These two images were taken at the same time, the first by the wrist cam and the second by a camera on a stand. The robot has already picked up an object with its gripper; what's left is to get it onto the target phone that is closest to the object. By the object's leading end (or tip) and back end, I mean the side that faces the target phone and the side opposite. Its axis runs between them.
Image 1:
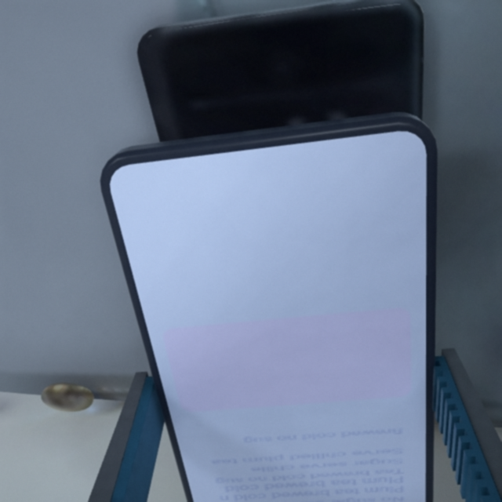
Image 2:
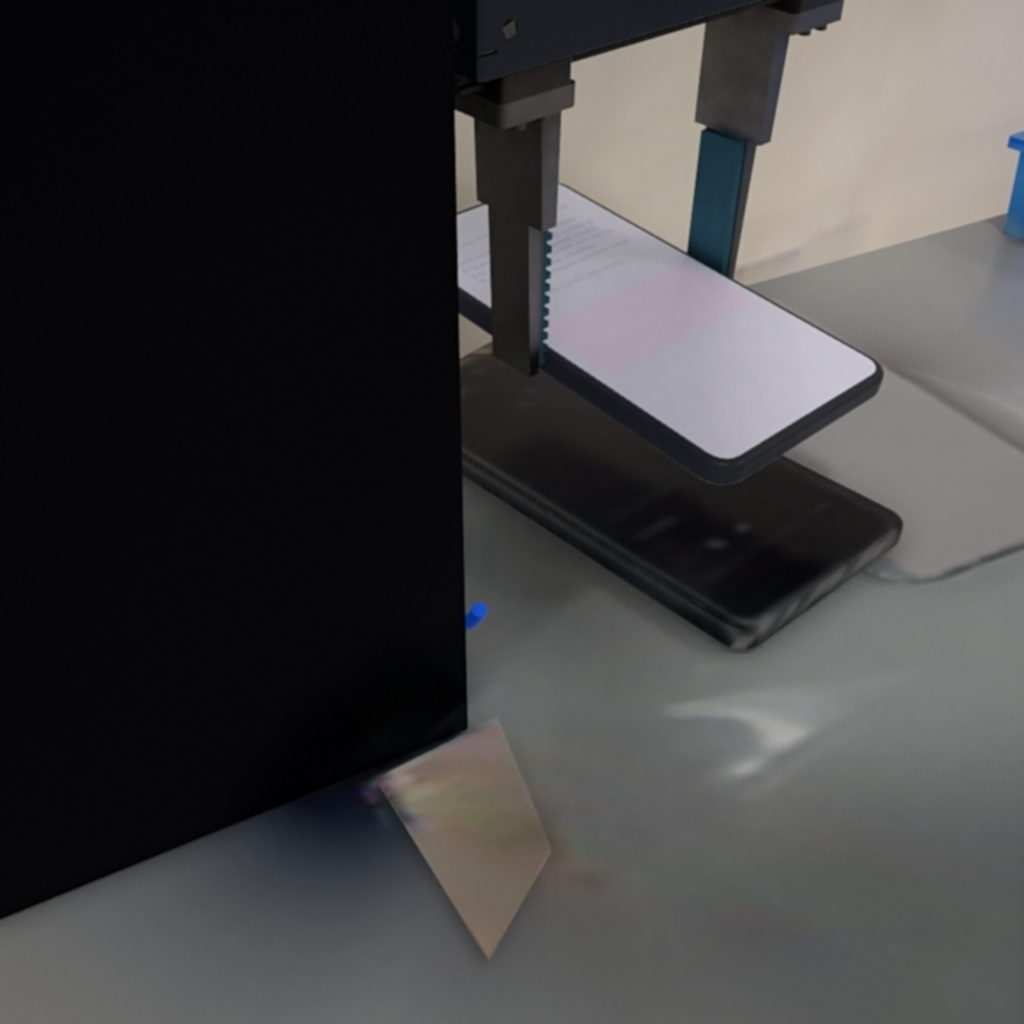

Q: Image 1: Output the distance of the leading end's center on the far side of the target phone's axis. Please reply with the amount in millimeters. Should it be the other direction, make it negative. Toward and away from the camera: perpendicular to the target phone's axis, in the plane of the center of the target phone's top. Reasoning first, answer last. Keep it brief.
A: Image 1: leading end at x=292, y=373, target phone at x=305, y=269
Image 2: leading end at x=622, y=321, target phone at x=618, y=450
Let g be the gap along the axis, d the offset away from image 1's camera, and s the offset to the right in image 1
s ≈ -6.6 mm
In image 1 it looks 31.3 mm out along the axis: 0.57 g + 0.82 d + 0.02 s = 31.3
In image 2 it looks 41.7 mm out along the axis: 0.83 g + 0.39 d - 0.41 s = 41.7
Solving: g = 43.0 mm, d = 8.4 mm
Answer: 8.4
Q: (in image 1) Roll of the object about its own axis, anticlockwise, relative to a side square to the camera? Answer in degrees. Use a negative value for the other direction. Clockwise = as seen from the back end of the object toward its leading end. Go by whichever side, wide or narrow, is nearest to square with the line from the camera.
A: 5
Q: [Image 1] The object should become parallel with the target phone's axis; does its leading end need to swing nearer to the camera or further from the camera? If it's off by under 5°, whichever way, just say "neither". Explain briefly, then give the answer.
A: If it were straight, the object would be seen about 46° from end-on
It's seen about 39° from end-on
Its back end leans 46 - 39 = 7° nearer to the camera, so its leading end points further from the camera
Answer: Nearer
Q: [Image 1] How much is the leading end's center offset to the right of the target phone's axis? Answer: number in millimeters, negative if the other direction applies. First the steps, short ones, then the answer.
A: Leading end at x=292, y=373, target phone at x=305, y=269
Gap along the axis ≈ 43.4 mm
Pushed straight on, it lands at x=289, y=288
Its miss has a component of 18.0 px to the left
Scale that way ≈ 2.71 px/mm
Offset = 18.0 / 2.71 = 6.6 mm
Answer: -6.6
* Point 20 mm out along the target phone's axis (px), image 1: x=308, y=304
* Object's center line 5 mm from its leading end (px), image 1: x=292, y=384
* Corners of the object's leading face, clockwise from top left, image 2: x=377, y=259, x=550, y=194, x=889, y=389, x=720, y=495
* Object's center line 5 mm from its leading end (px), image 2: x=624, y=308
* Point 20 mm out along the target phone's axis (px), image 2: x=621, y=400
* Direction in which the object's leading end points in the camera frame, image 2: [-0.08, 0.74, 0.67]
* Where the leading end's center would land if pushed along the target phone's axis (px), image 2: x=615, y=433
